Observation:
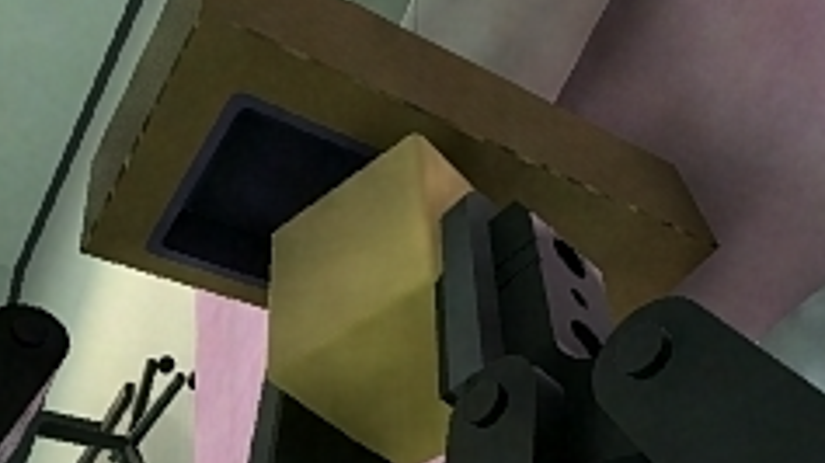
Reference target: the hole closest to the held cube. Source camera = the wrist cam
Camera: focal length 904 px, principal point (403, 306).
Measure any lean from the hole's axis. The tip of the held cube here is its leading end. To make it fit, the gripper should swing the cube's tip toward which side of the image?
Left
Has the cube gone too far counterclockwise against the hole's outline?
No
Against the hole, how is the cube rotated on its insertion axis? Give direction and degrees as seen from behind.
Clockwise 18°
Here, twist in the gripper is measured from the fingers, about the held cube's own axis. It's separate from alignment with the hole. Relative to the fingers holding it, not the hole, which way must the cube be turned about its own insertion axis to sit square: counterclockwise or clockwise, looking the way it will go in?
Counterclockwise
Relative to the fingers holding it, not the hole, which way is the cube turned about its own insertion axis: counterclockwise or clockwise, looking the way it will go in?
Clockwise
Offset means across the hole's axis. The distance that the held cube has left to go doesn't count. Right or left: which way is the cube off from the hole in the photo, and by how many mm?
Right, 18.2 mm
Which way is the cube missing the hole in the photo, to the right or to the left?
It's missing it to the right.
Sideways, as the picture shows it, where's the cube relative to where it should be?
Too far right
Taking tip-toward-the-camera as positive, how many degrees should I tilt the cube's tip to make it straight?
4 degrees
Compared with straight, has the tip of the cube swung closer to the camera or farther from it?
farther
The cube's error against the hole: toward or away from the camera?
Away
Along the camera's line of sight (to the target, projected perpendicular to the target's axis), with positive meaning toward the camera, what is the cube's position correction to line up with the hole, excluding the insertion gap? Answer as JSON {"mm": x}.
{"mm": 3.9}
